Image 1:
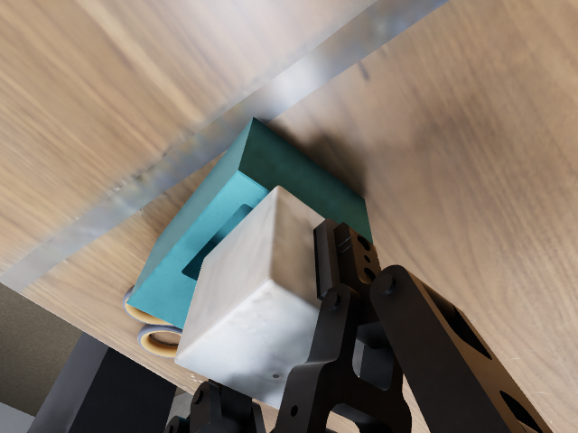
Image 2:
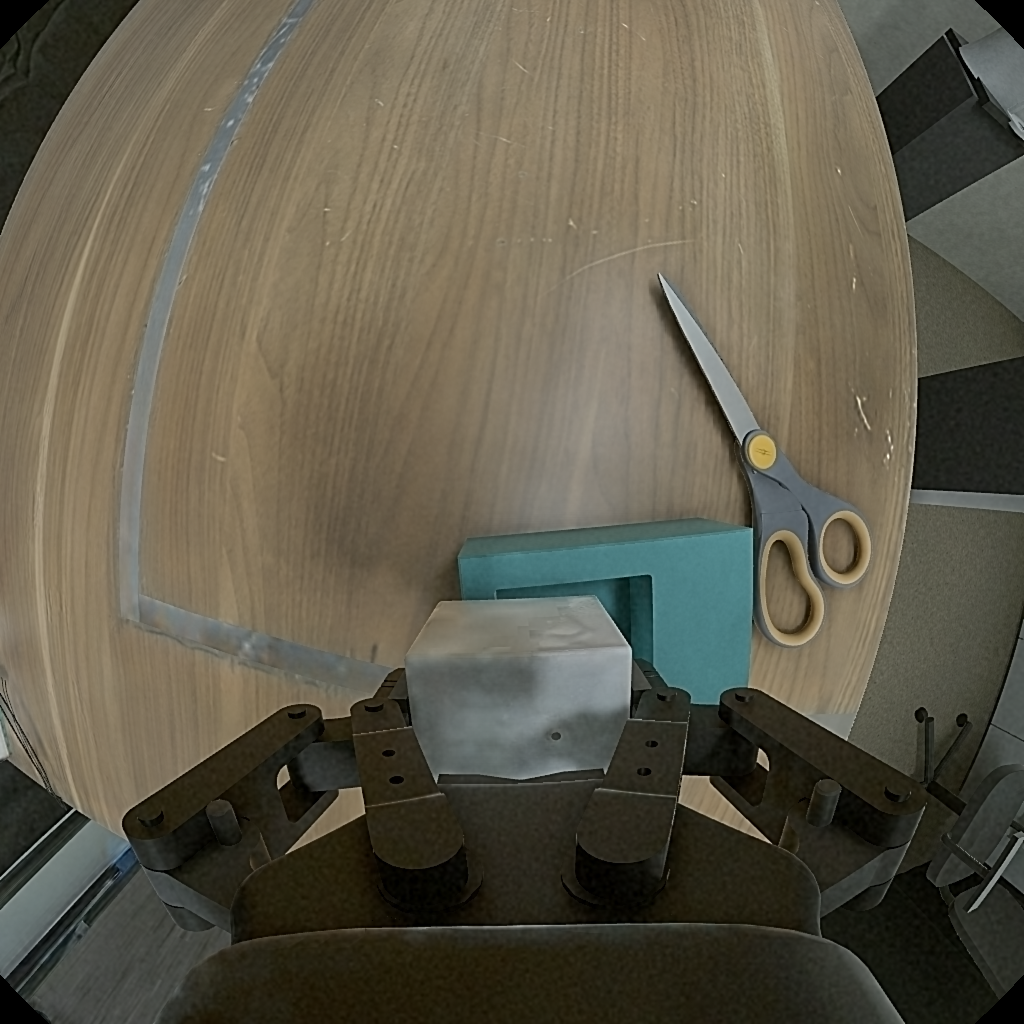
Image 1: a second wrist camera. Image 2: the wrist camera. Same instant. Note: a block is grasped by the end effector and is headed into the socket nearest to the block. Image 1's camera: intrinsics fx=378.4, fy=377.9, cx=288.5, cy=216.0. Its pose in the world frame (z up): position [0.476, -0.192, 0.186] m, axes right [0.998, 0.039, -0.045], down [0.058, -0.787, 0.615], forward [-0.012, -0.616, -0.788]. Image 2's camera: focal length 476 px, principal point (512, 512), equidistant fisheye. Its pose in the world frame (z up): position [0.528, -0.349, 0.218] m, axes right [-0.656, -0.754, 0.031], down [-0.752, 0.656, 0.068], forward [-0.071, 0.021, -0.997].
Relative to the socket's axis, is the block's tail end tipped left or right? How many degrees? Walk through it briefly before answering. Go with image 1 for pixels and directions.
Leading end at (285, 254)
50 mm back along its center line: (282, 352)
If it were straight, that would be at (278, 354)
The difference has a component of 3.4 px right
At about 2.88 px/mm, that's 3.4 / 2.88 = 1.2 mm
Its tail end leans asin(1.2 / 50) = 1° that way, so its leading end points left
Answer: Right, 1°
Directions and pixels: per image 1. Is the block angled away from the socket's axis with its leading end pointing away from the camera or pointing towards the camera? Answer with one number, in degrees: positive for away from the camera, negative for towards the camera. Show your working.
If it were straight, the block would be seen about 44° from end-on
It's seen about 42° from end-on
Its tail end leans 44 - 42 = 2° towards the camera, so its leading end points away from the camera
Answer: 2
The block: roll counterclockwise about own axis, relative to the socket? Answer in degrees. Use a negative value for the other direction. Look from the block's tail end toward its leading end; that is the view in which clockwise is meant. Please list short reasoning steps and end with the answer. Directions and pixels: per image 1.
Across its leading end, its midline runs from (237, 223) to (328, 282)
Matched to the socket, that would run from (236, 224) to (330, 281)
So it's rolled about 2° clockwise
Answer: -2
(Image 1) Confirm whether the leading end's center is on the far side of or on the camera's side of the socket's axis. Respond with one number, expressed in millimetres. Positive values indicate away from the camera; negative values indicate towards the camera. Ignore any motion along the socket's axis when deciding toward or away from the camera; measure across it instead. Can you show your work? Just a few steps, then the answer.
Image 1: leading end at (285, 254), socket at (259, 268)
Image 2: leading end at (520, 671), socket at (578, 657)
Let g be the gap along the axis, d the offset away from image 1's camera, and s the offset to the right in image 1
s ≈ 11.9 mm
In image 1 it looks -7.8 mm out along the axis: 0.72 g + 0.69 d - 0.03 s = -7.8
In image 2 it looks -20.7 mm across the axis (right is positive): 0.98 d - 0.21 s = -20.7
Solving: g = 7.5 mm, d = -18.6 mm
Answer: -18.6
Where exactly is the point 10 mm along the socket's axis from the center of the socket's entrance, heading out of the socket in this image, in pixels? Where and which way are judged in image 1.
(256, 283)
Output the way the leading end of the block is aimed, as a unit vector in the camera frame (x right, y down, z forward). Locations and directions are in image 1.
[0.02, -0.59, 0.81]
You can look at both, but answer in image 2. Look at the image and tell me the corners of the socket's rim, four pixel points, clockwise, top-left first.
(493, 589), (652, 573), (652, 713), (507, 731)
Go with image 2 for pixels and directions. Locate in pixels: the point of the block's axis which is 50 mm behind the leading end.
(521, 745)
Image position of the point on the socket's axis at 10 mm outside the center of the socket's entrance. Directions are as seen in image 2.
(583, 667)
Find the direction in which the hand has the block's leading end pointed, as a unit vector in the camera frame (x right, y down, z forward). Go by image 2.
[0.01, -0.07, 1.00]
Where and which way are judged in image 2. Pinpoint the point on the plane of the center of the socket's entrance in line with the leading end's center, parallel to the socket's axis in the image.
(519, 663)
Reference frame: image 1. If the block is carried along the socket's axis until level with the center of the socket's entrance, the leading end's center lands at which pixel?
(286, 243)
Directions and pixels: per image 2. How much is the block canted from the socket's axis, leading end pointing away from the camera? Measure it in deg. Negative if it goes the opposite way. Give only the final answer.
1
